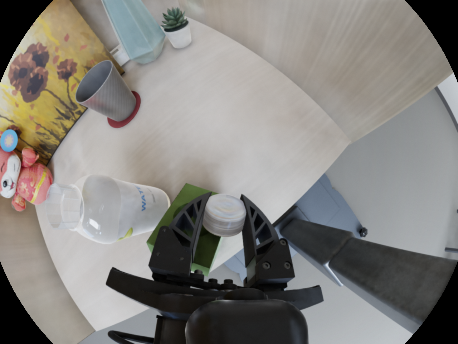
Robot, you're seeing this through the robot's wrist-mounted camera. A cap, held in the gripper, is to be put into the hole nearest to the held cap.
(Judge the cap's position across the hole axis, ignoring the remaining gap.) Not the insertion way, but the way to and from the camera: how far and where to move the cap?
6.9 mm farther from the camera
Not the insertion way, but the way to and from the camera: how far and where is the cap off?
6.9 mm too close to the camera
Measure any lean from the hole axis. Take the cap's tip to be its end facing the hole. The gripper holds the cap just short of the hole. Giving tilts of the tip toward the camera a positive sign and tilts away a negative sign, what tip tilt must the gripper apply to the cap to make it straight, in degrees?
-12°
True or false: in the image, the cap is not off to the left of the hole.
True
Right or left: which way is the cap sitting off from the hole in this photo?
right
